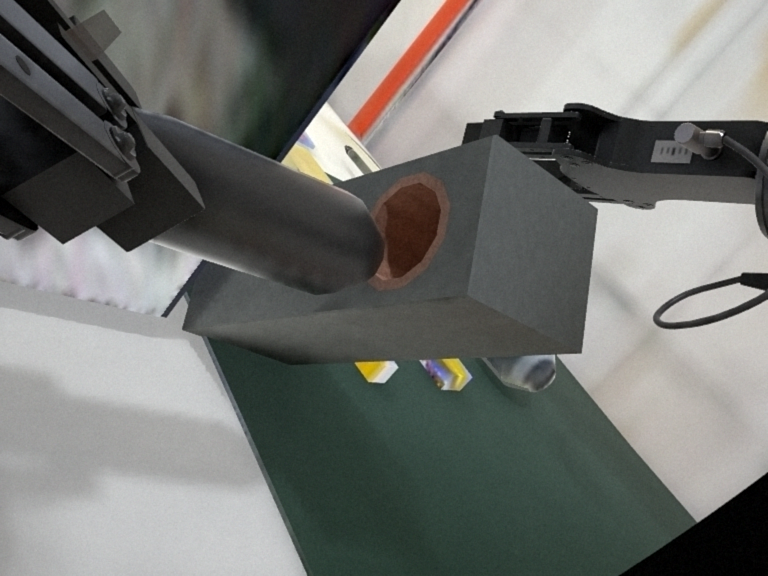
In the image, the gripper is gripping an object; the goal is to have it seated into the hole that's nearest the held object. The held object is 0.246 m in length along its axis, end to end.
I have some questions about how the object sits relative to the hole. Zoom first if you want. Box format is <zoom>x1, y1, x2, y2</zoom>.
<zoom>220, 70, 580, 430</zoom>
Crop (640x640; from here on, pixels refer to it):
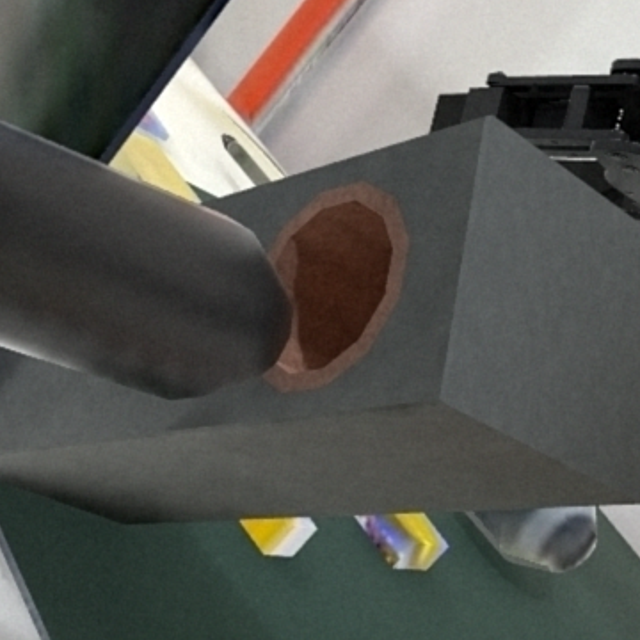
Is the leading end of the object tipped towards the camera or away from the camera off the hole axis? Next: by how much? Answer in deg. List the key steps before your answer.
If it were straight, the object would be seen about 54° from end-on
It's seen about 50° from end-on
Its back end leans 54 - 50 = 4° towards the camera, so its leading end points away from the camera
Answer: 4° away
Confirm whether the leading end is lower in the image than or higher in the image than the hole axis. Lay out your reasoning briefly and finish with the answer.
Leading end at x=254, y=329, hole at x=322, y=286
Gap along the axis ≈ 6.9 mm
Pushed straight in, it lands at x=292, y=347
Its miss has a component of 68.5 px down in the image
Scale that way ≈ 7.6 px/mm
Offset = 68.5 / 7.6 = 9.0 mm
Answer: Lower
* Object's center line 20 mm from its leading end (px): x=134, y=284
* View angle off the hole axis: 52°
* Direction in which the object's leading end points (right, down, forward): [0.70, 0.24, 0.67]
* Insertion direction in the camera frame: [0.71, 0.33, 0.62]
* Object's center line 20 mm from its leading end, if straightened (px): x=133, y=268
